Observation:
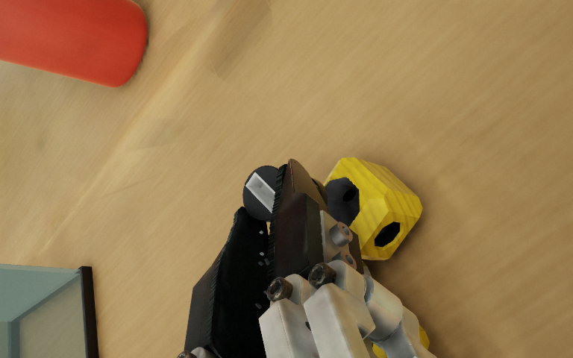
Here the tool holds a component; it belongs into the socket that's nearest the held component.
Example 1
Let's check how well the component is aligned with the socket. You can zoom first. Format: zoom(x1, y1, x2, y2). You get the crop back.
zoom(190, 80, 380, 270)
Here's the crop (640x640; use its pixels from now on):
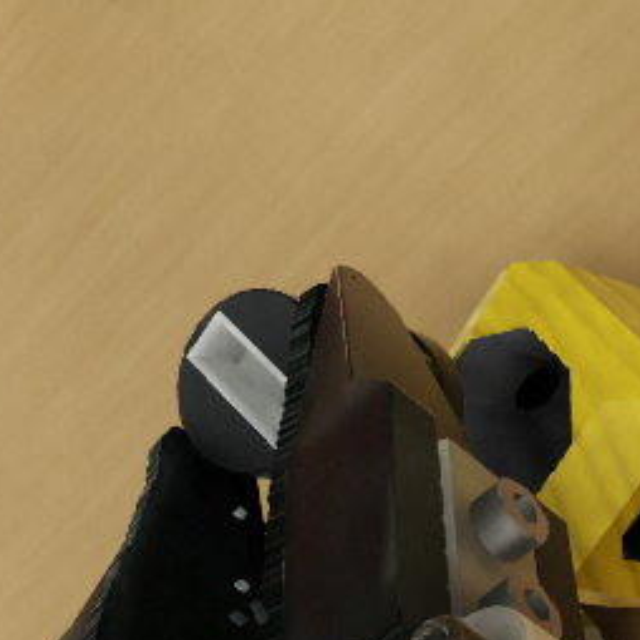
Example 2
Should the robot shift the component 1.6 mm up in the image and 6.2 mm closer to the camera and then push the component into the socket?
No. Tilt the component's back end 9.5° farther from the camera, pivoting on its leading end. Then make that move, and guide it straight in.
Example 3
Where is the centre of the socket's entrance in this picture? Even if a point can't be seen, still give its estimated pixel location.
[498, 418]
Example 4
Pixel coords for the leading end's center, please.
[400, 413]
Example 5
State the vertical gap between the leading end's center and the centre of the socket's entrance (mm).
7.5 mm
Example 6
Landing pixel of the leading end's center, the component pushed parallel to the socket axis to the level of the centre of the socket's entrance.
[449, 423]
